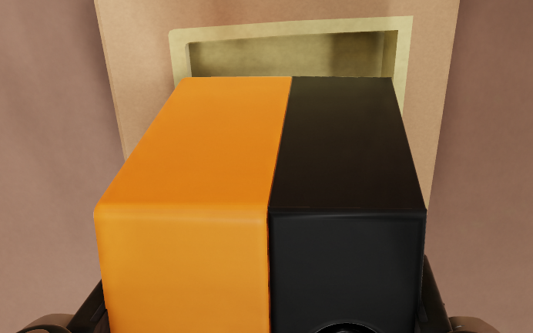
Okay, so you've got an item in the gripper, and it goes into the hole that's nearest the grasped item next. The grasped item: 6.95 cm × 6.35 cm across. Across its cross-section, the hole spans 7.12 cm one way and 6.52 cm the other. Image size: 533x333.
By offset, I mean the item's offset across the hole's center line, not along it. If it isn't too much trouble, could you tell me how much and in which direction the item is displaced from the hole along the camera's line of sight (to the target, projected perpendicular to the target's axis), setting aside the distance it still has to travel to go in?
7.7 mm away from the camera

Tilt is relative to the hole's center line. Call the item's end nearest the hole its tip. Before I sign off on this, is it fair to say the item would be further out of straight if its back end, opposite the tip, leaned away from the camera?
No

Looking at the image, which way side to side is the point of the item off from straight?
Right

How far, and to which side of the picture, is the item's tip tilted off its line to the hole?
8° to the right

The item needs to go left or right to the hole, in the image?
Right

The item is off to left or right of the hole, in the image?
Left
